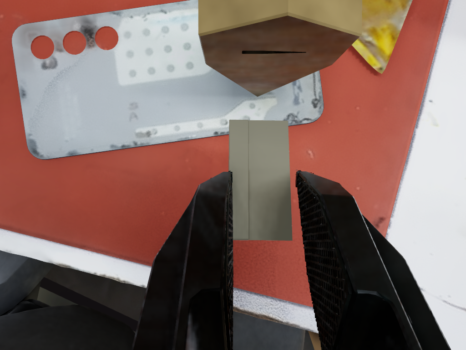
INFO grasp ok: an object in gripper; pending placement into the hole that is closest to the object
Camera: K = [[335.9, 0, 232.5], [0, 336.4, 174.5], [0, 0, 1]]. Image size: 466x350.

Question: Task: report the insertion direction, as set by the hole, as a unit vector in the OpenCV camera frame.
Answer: [0.00, -1.00, -0.02]
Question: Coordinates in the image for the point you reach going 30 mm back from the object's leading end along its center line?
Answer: (259, 210)
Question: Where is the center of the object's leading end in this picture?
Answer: (258, 120)
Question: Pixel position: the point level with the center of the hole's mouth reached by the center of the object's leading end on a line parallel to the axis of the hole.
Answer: (258, 52)
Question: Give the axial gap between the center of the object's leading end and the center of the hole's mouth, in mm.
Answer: 22 mm
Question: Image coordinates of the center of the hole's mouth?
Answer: (274, 52)
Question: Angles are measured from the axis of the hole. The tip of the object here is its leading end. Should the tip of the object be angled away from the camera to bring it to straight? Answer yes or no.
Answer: no
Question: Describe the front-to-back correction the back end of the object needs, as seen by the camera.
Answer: Leaning away from the camera
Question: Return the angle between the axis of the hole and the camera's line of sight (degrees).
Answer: 71°
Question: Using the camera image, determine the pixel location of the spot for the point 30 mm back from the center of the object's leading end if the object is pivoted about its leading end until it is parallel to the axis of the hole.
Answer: (258, 210)
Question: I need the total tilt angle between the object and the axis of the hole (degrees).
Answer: 16°
